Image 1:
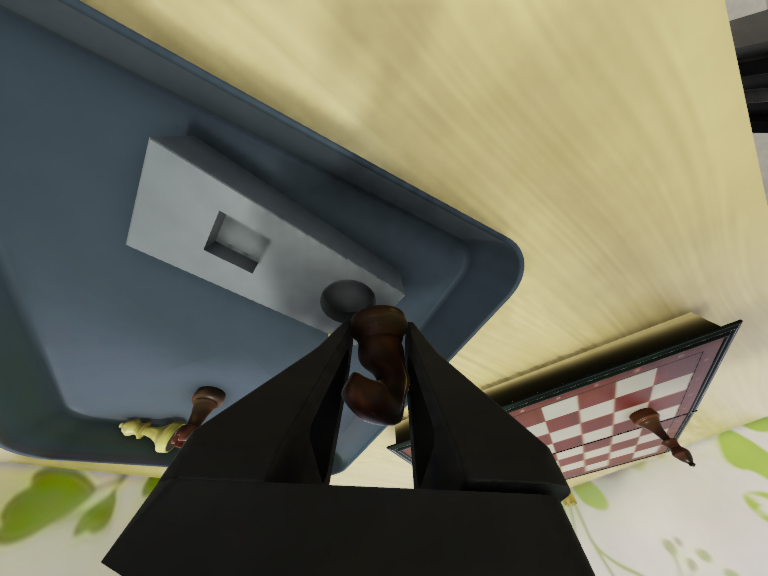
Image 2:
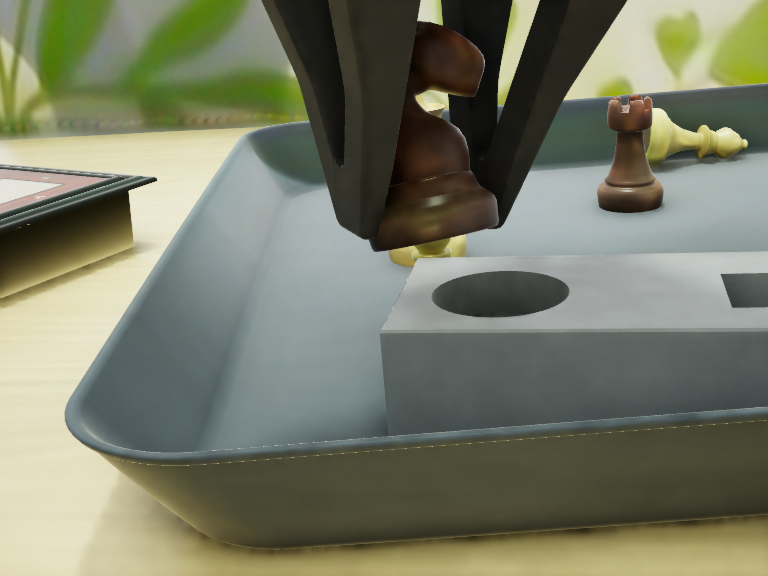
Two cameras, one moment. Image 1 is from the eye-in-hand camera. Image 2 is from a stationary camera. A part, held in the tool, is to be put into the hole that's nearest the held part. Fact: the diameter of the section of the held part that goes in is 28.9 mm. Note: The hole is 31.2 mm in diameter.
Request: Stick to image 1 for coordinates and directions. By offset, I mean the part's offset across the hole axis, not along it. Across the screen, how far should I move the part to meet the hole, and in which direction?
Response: 15.9 mm to the left

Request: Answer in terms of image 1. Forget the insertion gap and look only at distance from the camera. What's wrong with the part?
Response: Too close to the camera.

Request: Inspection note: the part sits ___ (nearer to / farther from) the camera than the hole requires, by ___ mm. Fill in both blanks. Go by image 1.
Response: Nearer to, 1.0 mm

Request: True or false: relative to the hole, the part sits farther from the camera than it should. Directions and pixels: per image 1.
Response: False

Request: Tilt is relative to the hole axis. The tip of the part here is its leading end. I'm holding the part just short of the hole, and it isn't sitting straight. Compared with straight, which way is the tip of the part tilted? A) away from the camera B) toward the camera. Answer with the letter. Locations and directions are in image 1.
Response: B
